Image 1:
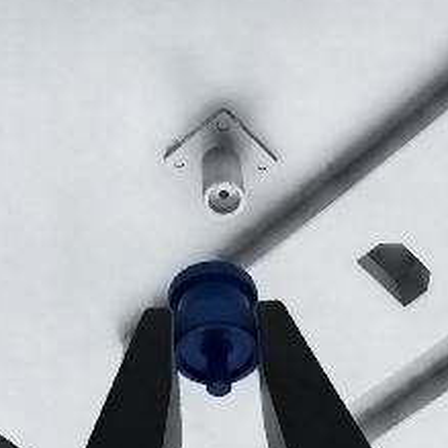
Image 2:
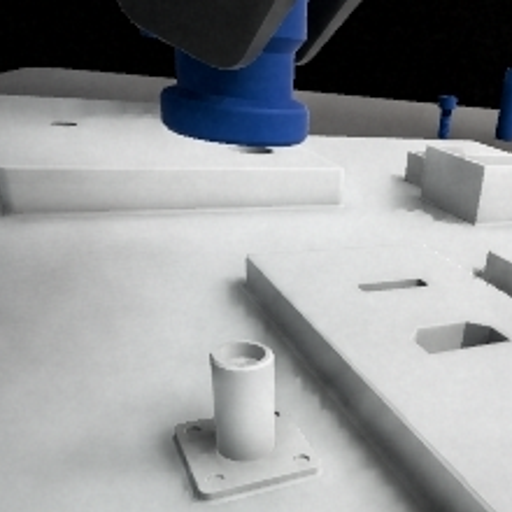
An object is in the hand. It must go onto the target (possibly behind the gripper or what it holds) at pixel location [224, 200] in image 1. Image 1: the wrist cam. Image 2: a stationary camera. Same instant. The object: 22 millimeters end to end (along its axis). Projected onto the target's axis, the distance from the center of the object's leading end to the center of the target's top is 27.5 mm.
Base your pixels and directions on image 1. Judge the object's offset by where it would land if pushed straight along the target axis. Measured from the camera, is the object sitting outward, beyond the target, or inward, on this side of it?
Outward
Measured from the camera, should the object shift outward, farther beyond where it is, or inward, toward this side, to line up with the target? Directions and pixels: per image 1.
Inward
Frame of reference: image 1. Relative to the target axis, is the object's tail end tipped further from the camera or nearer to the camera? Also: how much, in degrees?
further, 1 degree
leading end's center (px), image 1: (212, 294)
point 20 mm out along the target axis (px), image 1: (229, 258)
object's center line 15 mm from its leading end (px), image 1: (216, 356)
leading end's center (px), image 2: (237, 133)
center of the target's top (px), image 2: (241, 353)
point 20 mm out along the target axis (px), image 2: (235, 198)
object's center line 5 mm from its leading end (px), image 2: (236, 78)
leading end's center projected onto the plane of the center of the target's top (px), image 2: (246, 366)
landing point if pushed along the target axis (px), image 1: (207, 209)
